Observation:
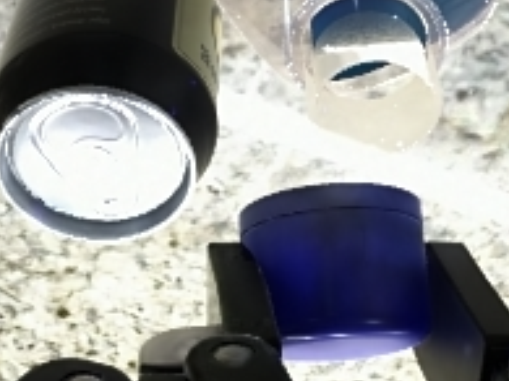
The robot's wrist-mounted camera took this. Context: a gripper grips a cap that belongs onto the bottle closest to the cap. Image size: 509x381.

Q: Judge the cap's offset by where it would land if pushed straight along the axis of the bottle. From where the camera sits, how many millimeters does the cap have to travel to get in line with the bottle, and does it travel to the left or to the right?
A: 10.0 mm, to the right
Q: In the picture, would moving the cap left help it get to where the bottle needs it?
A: No
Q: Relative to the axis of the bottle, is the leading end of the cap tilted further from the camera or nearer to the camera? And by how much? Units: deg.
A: 28.7° nearer
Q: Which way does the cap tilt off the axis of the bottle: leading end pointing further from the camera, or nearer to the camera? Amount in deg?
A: 28.7° nearer
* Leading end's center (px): (329, 210)
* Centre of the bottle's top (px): (375, 108)
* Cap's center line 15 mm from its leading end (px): (336, 299)
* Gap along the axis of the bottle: 25.6 mm
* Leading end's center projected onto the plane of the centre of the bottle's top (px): (321, 113)
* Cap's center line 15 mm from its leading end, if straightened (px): (334, 278)
